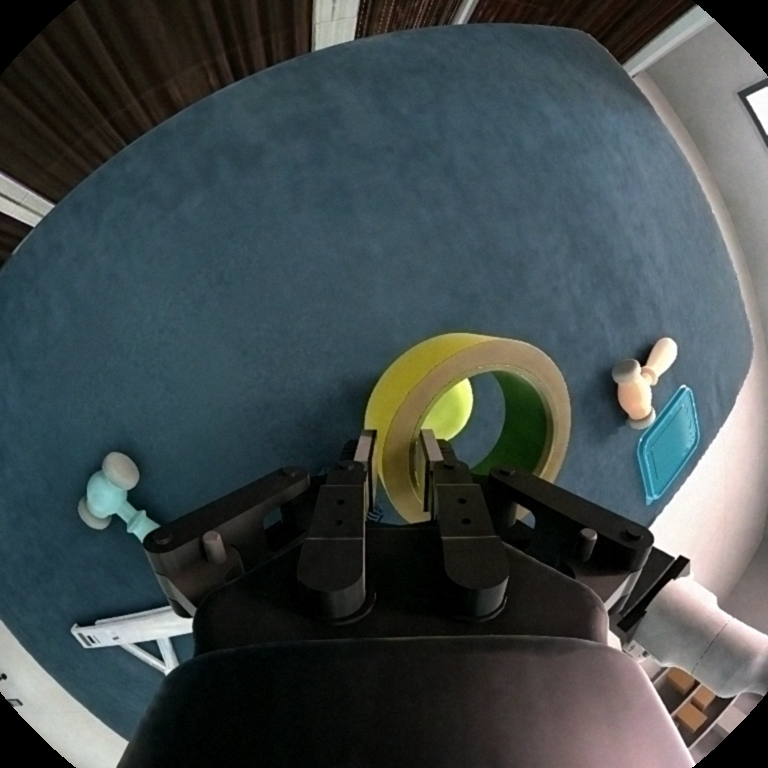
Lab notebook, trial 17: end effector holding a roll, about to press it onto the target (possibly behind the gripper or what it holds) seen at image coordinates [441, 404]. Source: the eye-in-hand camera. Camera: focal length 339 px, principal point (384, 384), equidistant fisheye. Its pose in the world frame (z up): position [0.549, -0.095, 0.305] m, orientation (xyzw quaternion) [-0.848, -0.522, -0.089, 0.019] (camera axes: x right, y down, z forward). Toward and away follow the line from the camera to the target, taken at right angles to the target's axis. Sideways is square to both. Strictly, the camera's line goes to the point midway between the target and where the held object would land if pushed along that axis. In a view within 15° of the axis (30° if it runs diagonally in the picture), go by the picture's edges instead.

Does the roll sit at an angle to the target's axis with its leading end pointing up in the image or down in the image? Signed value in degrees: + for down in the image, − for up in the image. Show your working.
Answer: Leading end at (451, 419)
30 mm back along its center line: (473, 436)
If it were straight, that would be at (472, 428)
The difference has a component of 6.5 px down in the image
At about 1.94 px/mm, that's 6.5 / 1.94 = 3.4 mm
Its tail end leans asin(3.4 / 30) = 7° that way, so its leading end points up in the image
Answer: -7
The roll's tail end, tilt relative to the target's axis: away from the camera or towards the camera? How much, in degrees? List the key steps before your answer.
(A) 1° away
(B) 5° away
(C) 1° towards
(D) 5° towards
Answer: Leading end at (451, 419)
30 mm back along its center line: (473, 436)
If it were straight, that would be at (472, 428)
The difference has a component of 4.1 px away from the camera
At about 1.7 px/mm, that's 4.1 / 1.7 = 2.4 mm
Its tail end leans asin(2.4 / 30) = 5° that way, so its leading end points towards the camera
Answer: B
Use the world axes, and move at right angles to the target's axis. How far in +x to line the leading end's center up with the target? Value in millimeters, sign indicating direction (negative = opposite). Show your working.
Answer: Move down in the image ≈ -6.1 mm, along [0.66, -0.75, 0.00]
Move away from the camera ≈ -4.9 mm, along [0.75, 0.66, 0.00]
x: -6.1 × 0.66 + -4.9 × 0.75 = -7.7 mm
Answer: -7.7
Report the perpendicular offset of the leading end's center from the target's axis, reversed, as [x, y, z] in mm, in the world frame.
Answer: [-7.7, 1.4, 0.0]
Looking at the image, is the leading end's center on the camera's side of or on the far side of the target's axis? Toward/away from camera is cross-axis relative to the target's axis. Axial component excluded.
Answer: Far side
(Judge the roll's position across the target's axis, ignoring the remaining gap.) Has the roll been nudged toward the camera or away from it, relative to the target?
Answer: Away from it
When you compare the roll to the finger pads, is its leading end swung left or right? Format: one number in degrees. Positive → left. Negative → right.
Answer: 13
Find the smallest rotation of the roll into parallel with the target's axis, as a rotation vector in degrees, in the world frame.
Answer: [-2, -8, 0]
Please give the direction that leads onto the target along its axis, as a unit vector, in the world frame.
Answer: [0.00, 0.00, -1.00]
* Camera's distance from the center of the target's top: 21.3 cm
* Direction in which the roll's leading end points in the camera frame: [-0.20, -0.19, 0.96]
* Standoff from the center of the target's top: 11.2 mm
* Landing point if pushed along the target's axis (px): (445, 416)
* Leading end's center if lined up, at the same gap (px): (448, 407)
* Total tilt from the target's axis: 8°
